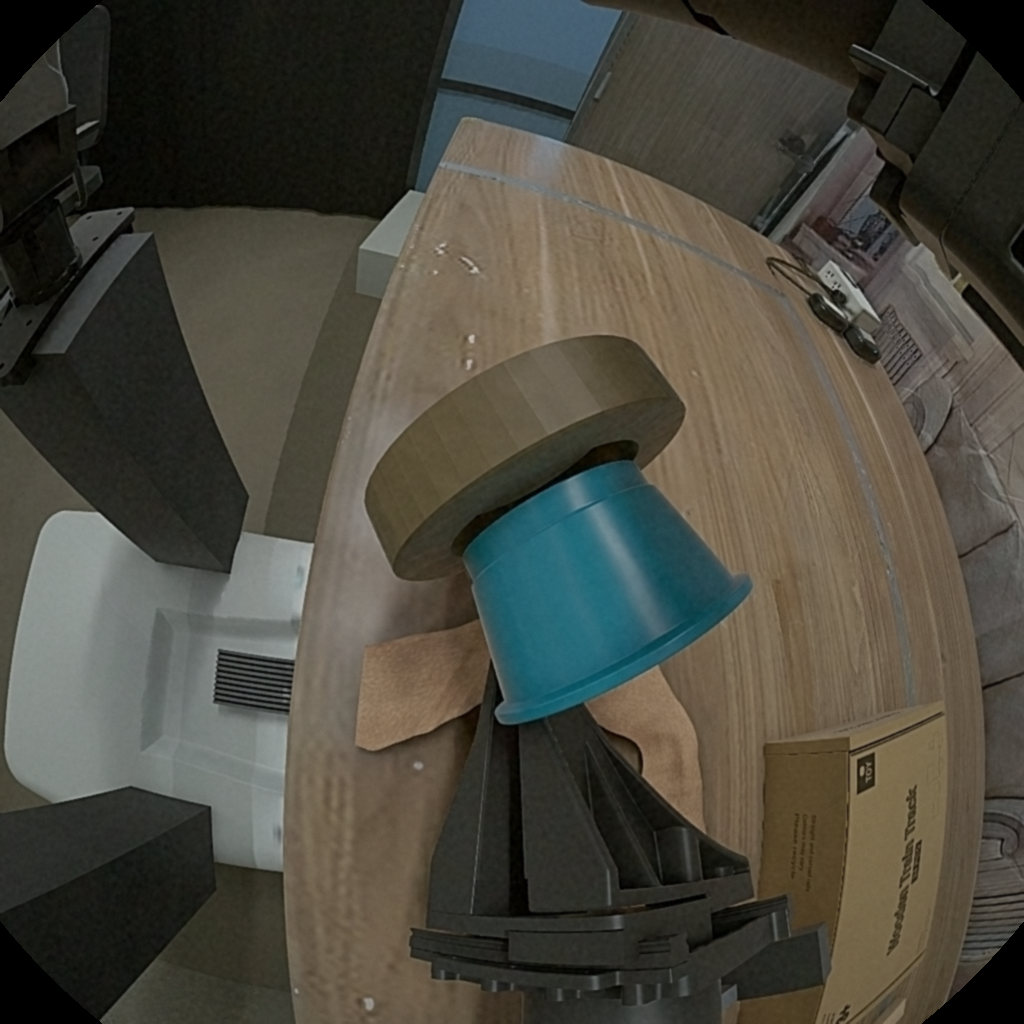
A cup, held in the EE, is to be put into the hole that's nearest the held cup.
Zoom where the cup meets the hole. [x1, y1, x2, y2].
[360, 380, 730, 750]
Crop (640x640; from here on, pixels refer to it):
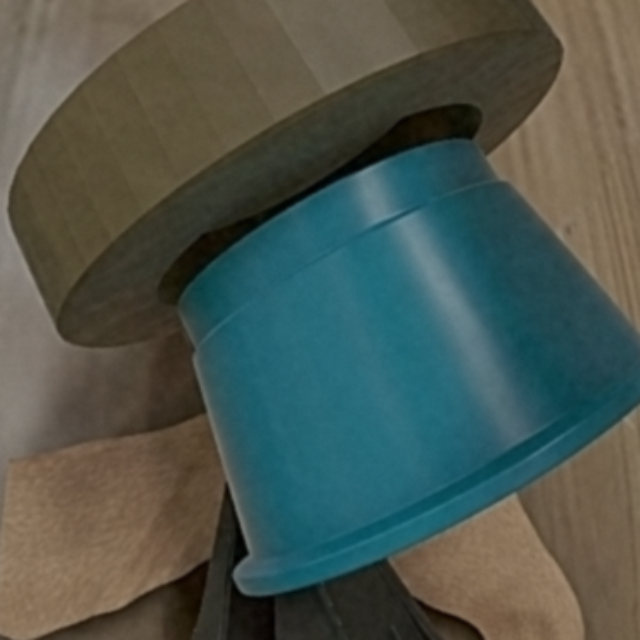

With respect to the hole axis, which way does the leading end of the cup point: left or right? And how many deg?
right, 1°

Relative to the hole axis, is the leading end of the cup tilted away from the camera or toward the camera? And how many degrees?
away, 1°

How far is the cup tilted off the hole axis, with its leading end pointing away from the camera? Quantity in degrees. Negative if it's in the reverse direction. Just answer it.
1

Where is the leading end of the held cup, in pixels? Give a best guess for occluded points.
[332, 235]

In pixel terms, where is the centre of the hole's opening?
[324, 213]

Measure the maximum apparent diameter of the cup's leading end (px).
343 px

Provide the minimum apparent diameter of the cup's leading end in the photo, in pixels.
76 px

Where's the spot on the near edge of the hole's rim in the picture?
[298, 167]

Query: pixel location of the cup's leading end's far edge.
[347, 261]

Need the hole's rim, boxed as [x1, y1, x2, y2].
[157, 103, 482, 305]

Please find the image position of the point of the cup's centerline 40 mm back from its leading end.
[453, 458]

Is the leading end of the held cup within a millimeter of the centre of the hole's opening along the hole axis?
no

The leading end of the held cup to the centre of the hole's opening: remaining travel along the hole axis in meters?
0.0045 m

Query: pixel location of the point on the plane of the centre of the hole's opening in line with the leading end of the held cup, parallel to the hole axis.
[318, 212]
